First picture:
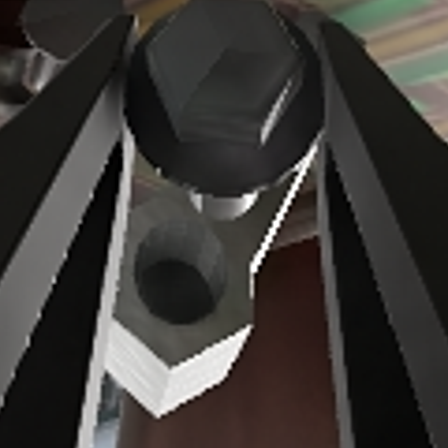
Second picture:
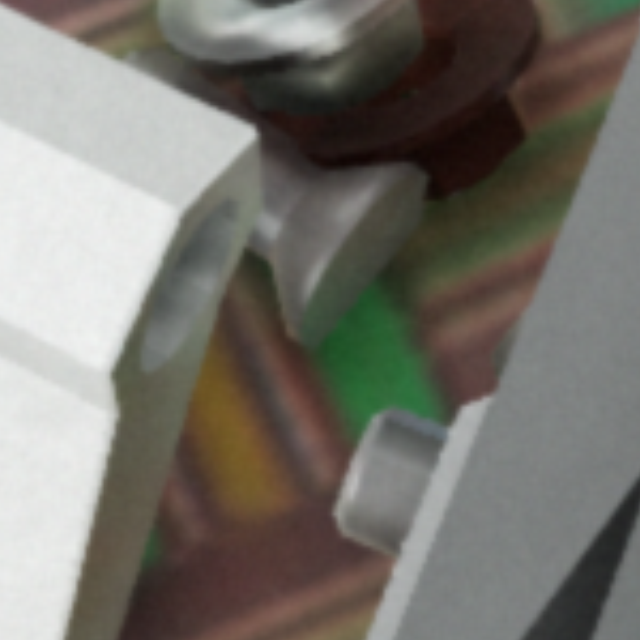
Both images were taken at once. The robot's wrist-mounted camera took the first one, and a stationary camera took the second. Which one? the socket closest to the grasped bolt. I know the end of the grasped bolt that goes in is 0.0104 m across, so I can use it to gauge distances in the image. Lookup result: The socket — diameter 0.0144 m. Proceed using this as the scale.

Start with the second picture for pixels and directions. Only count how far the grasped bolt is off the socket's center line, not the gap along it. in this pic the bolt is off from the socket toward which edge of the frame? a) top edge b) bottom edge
b
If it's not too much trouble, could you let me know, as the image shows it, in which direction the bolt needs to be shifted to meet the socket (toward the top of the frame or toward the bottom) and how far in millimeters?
Toward the top of the frame, 6.2 mm
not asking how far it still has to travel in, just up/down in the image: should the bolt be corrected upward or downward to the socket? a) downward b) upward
b
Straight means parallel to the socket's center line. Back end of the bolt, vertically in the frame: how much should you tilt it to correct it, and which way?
4°, down
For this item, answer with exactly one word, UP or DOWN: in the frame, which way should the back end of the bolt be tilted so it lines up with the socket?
DOWN
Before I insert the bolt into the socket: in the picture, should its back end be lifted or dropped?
Dropped
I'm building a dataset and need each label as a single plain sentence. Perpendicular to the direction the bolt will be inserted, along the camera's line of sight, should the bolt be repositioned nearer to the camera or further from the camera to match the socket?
It should be repositioned nearer to the camera.
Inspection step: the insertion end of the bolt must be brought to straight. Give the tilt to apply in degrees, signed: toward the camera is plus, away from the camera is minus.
-5°
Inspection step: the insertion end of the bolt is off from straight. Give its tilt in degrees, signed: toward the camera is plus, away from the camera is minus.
5°
